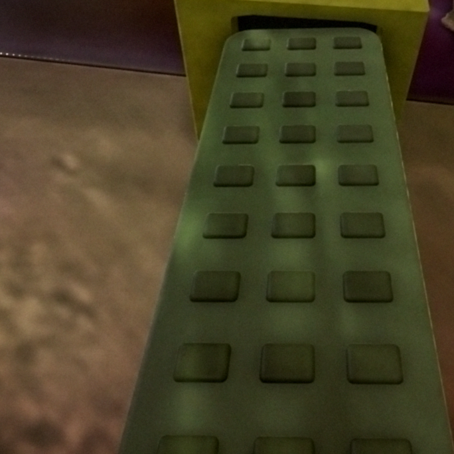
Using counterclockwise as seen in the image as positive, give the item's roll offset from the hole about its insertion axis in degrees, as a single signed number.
5

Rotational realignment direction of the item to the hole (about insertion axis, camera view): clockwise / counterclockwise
clockwise

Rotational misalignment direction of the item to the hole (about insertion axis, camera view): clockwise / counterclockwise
counterclockwise

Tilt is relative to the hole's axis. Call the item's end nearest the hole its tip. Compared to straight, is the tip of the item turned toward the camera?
No
